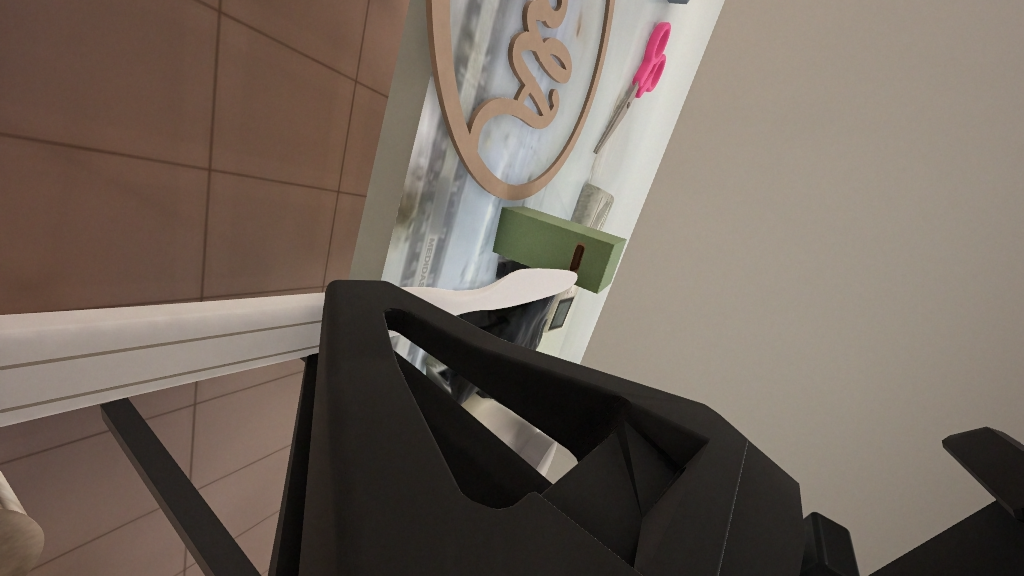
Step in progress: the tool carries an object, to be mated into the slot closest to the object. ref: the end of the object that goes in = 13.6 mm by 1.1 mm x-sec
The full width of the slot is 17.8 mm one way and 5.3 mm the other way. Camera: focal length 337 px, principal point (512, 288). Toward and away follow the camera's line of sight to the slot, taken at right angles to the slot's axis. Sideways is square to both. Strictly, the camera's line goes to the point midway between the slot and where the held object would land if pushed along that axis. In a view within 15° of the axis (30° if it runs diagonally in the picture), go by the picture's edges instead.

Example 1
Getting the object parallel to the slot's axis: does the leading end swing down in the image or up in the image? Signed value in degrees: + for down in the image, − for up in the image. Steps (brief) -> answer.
Leading end at (575, 280)
50 mm back along its center line: (529, 287)
If it were straight, that would be at (535, 303)
The difference has a component of 17.6 px up in the image
At about 2.31 px/mm, that's 17.6 / 2.31 = 7.6 mm
Its back end leans asin(7.6 / 50) = 9° that way, so its leading end points down in the image
Answer: -9
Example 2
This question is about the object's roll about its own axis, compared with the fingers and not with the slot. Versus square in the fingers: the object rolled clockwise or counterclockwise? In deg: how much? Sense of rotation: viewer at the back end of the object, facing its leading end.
0 degrees
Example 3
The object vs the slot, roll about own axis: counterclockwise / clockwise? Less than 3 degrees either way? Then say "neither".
clockwise
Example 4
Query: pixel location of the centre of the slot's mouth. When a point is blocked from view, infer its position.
(576, 259)
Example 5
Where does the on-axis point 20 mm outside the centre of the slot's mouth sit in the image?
(564, 264)
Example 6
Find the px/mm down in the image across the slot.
1.7
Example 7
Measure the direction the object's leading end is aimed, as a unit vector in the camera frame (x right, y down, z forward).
[0.55, -0.07, 0.83]
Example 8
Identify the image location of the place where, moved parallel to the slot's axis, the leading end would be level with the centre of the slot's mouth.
(583, 275)
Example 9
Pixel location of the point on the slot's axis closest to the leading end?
(567, 263)
